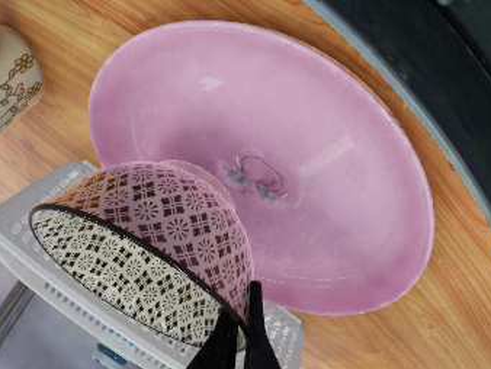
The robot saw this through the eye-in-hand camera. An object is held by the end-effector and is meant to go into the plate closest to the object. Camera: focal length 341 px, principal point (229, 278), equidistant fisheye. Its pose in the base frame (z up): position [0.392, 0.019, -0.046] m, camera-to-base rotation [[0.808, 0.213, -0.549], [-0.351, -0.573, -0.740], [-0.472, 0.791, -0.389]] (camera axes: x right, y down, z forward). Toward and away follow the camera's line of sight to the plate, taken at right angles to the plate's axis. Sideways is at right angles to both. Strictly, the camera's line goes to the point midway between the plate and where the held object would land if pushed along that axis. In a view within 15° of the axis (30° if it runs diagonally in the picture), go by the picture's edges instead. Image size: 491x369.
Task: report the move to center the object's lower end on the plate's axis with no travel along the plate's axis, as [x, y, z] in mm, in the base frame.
[21.3, -11.8, 0.0]
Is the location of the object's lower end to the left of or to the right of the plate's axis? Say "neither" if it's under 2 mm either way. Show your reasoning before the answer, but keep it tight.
Leading end at (191, 195), plate at (235, 209)
Gap along the axis ≈ 3.8 mm
Pushed straight in, it lands at (195, 190)
Its miss has a component of 43.4 px to the left
Scale that way ≈ 1.88 px/mm
Offset = 43.4 / 1.88 = 23.1 mm
Answer: Left
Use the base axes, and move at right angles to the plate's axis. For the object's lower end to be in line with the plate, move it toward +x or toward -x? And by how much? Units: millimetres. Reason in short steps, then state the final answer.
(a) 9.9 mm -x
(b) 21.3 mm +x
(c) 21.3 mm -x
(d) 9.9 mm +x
Move to the right ≈ 23.1 mm, along [0.68, -0.73, 0.00]
Move away from the viewer ≈ -7.6 mm, along [-0.73, -0.68, 0.00]
x: 23.1 × 0.68 + -7.6 × -0.73 = 21.3 mm
Answer: b
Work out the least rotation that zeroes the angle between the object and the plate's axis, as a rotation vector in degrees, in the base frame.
[-2, -4, 0]
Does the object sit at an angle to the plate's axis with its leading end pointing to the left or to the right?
Left
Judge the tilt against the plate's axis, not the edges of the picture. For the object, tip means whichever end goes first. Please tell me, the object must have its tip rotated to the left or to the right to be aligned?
To the right.
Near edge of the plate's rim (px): (351, 85)
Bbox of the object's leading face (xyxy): [150, 159, 236, 227]
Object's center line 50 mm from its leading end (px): (143, 271)
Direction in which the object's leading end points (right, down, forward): [0.41, -0.82, 0.40]
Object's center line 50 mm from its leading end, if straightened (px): (137, 268)
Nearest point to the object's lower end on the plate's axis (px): (231, 215)
